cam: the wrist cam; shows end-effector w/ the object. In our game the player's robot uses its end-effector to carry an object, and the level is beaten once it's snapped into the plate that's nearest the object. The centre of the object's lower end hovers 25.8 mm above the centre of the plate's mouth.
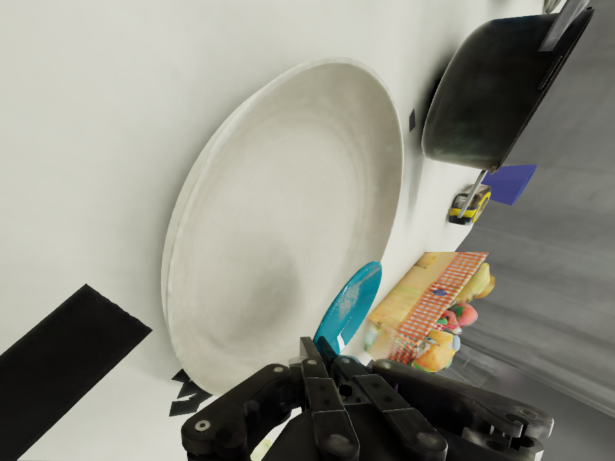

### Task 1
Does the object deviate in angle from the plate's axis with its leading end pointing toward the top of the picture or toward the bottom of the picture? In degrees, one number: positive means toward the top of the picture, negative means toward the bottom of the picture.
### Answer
1

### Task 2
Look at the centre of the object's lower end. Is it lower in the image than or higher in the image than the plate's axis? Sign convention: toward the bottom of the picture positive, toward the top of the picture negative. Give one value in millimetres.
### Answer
21

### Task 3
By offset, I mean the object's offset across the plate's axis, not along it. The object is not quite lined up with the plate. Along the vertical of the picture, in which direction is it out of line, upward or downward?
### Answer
Downward

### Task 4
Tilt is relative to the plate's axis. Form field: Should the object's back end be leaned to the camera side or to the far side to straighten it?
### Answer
The back end should be leaned 5° to the camera side.

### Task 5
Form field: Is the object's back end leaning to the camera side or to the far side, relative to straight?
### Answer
The back end leans 5° to the far side.

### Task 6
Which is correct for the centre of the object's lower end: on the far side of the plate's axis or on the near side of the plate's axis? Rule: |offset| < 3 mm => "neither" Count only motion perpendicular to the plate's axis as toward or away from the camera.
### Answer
far side

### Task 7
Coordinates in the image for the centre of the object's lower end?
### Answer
[336, 313]

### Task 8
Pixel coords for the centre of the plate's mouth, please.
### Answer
[317, 275]

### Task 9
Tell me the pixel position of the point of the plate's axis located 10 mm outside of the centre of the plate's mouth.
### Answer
[327, 280]

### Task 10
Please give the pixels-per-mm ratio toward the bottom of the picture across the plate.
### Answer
1.2

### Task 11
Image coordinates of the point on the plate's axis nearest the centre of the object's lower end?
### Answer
[344, 288]

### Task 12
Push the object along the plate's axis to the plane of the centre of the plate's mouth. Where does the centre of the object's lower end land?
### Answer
[311, 299]

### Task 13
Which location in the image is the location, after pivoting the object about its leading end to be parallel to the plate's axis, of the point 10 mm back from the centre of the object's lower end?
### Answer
[347, 319]
